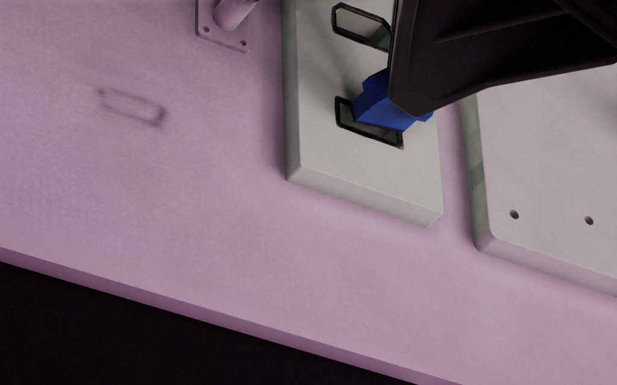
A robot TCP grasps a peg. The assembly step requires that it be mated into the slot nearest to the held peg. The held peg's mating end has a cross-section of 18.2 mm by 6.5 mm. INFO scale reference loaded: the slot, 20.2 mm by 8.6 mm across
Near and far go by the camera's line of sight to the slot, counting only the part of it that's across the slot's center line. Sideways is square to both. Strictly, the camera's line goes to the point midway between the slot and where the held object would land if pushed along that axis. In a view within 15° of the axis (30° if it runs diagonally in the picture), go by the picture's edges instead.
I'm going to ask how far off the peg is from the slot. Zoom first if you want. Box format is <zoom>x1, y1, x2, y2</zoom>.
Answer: <zoom>340, 80, 440, 180</zoom>
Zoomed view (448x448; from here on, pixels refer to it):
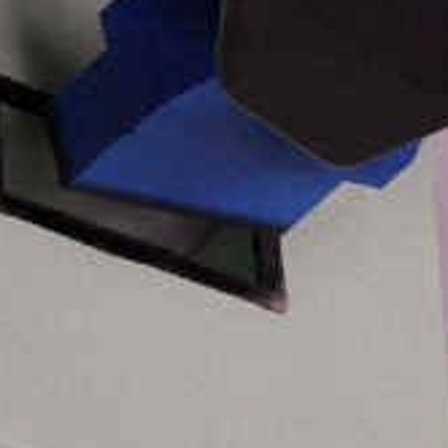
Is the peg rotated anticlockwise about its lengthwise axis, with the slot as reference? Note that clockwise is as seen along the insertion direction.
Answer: Yes
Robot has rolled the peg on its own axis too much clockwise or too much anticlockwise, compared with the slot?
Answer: anticlockwise
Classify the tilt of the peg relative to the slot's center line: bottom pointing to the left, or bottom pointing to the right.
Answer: Left
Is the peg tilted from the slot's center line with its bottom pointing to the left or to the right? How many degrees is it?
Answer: Left, 3°
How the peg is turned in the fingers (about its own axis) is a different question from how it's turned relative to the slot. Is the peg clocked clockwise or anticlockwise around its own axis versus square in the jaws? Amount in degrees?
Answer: Anticlockwise, 14°
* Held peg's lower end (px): (162, 171)
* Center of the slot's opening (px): (130, 190)
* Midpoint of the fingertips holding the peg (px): (272, 60)
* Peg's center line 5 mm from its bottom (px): (207, 131)
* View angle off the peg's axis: 51°
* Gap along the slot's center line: 3.0 mm
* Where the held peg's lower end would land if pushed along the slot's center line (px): (138, 197)
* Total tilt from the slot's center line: 3°
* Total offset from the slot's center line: 0.6 mm
